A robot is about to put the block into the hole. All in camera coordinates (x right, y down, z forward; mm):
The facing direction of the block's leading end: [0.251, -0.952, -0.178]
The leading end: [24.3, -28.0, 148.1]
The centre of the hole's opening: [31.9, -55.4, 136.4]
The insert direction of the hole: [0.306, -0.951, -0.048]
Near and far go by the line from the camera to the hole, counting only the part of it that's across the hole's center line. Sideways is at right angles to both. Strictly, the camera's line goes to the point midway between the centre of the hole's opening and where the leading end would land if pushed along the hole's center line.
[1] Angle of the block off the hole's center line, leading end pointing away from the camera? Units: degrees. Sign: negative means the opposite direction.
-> -7.8
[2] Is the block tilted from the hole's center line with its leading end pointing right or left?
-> left
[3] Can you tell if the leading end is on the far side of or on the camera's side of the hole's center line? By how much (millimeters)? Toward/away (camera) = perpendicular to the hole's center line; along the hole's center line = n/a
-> far side, 10.4 mm
